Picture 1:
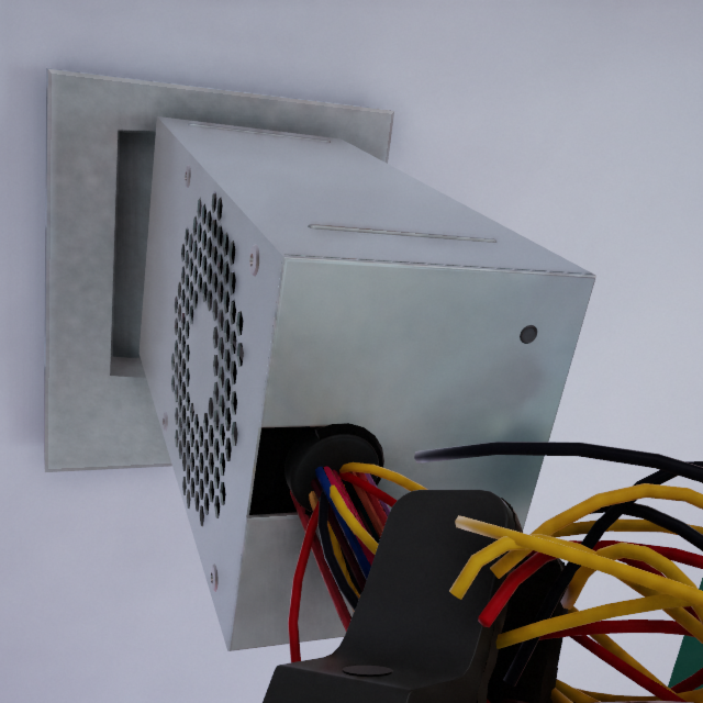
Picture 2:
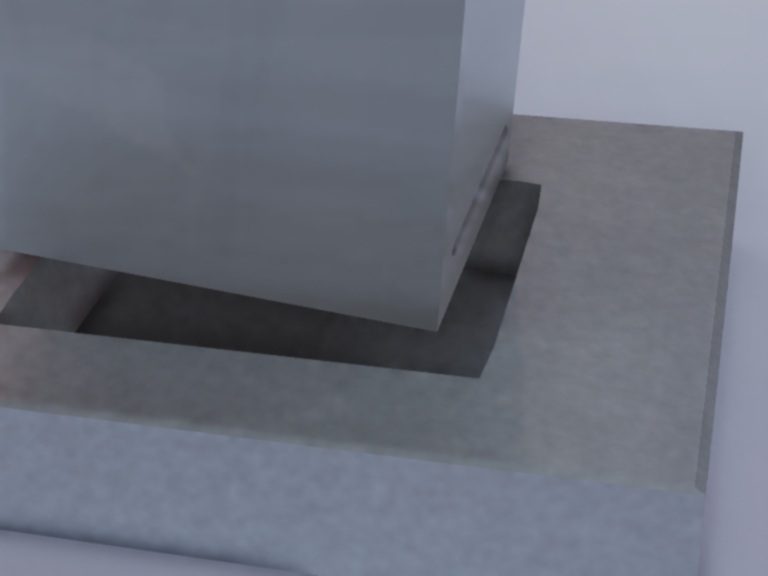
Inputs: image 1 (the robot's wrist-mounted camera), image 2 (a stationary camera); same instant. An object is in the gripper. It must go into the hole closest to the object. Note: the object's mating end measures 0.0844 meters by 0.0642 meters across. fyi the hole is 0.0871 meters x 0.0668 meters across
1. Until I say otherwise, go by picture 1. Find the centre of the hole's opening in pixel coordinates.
[210, 262]
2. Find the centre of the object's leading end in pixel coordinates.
[238, 247]
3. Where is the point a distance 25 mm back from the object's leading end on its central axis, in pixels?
[256, 269]
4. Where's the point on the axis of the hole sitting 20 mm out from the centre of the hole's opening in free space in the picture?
[222, 275]
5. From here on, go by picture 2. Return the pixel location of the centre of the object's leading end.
[261, 200]
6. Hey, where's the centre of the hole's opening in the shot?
[284, 248]
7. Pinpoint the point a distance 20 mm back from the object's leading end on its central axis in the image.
[261, 105]
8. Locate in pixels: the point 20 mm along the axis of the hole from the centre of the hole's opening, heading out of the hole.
[277, 152]
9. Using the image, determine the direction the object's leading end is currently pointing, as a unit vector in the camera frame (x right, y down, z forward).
[-0.05, 0.84, 0.55]
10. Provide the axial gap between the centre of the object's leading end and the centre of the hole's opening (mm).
4.7
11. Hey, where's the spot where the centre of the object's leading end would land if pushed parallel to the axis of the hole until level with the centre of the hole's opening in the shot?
[262, 222]
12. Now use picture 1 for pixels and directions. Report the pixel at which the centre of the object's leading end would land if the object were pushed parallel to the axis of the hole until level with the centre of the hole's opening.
[236, 244]
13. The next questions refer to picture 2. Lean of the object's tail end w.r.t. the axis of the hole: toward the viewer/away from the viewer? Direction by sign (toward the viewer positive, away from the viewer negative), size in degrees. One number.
+1
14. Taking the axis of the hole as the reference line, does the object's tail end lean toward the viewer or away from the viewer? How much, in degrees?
1° toward
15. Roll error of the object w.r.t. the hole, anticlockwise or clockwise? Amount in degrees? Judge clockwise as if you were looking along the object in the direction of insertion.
1° clockwise
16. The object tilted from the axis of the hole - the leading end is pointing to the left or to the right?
left
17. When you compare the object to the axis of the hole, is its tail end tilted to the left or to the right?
right
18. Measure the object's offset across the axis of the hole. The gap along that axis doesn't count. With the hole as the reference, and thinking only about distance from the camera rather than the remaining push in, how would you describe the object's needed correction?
Closer to the camera
